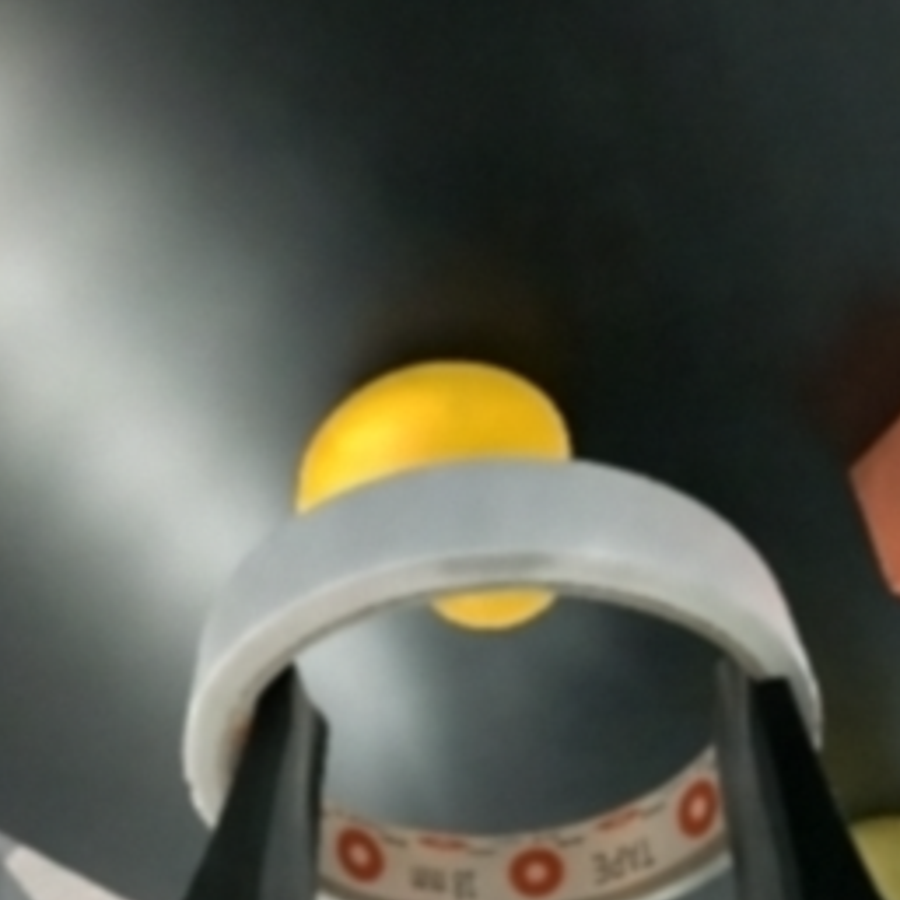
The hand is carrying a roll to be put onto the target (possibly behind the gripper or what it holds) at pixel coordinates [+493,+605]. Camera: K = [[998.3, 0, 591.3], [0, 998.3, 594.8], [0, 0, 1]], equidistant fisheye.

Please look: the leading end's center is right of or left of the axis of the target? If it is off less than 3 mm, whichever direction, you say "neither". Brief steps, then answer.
Leading end at [499, 695], target at [493, 605]
Gap along the axis ≈ 17.8 mm
Pushed straight on, it lands at [491, 604]
Its miss has a component of 1.5 px left
Scale that way ≈ 6.2 px/mm
Offset = 1.5 / 6.2 = 0.2 mm
Answer: neither
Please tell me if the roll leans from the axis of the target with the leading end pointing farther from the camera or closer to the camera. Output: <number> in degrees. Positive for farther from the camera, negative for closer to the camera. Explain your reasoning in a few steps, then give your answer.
If it were straight, the roll would be seen about 56° from end-on
It's seen about 50° from end-on
Its tail end leans 56 - 50 = 6° closer to the camera, so its leading end points farther from the camera
Answer: 6
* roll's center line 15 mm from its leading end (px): [506, 776]
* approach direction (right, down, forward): [-0.13, -0.77, 0.63]
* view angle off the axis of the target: 51°
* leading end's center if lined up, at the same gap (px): [501, 697]
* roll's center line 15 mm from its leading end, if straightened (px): [507, 782]
